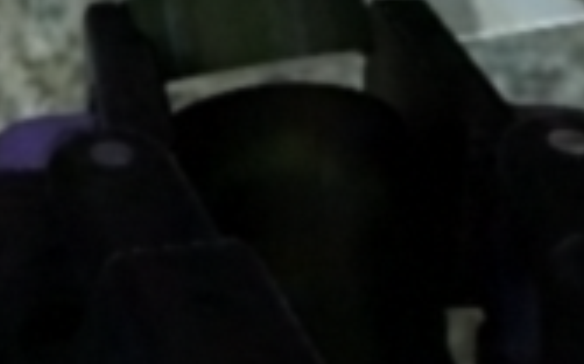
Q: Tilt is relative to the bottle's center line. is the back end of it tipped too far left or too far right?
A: left
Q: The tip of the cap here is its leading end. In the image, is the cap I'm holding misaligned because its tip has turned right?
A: Yes
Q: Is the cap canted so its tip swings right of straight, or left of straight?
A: Right
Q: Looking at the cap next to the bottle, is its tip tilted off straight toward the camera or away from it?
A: Its tip is tilted off away from the camera.
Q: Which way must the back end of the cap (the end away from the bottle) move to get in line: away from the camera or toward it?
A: Away from the camera
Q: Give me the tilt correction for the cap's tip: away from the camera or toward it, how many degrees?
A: Toward the camera, 27°
